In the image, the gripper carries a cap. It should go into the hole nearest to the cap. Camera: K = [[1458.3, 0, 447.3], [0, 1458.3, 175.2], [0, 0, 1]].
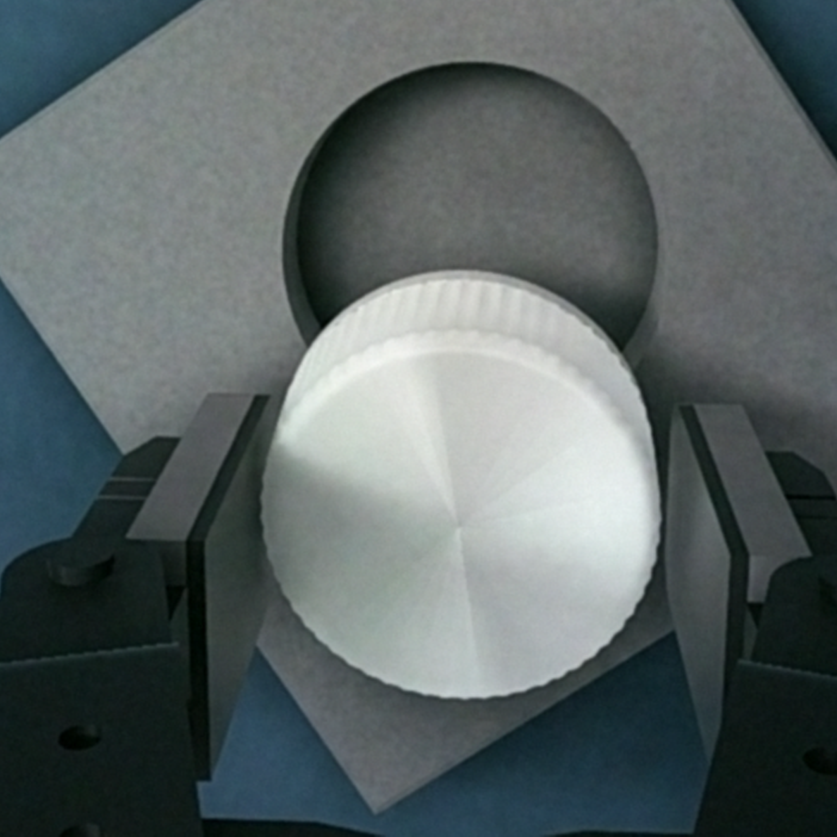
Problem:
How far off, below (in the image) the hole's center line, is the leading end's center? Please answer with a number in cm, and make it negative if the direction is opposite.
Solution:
+2.02

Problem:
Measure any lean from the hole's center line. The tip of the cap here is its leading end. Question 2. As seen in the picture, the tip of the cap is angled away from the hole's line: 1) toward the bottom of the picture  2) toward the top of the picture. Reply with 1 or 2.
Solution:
2

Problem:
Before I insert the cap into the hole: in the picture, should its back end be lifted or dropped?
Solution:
Lifted
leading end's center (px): (466, 445)
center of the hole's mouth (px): (474, 258)
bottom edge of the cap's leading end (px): (466, 611)
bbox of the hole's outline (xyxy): [281, 61, 669, 449]
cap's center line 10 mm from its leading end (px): (463, 486)
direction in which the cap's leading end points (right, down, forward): [0.04, -0.25, 0.97]
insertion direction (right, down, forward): [0.04, -0.10, 0.99]

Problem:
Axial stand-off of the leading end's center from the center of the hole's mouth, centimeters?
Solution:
Hard to tell when looking along the axis: about 0.00 to 1.20 cm. A side view would help.
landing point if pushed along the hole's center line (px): (467, 432)
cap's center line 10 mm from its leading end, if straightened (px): (463, 472)
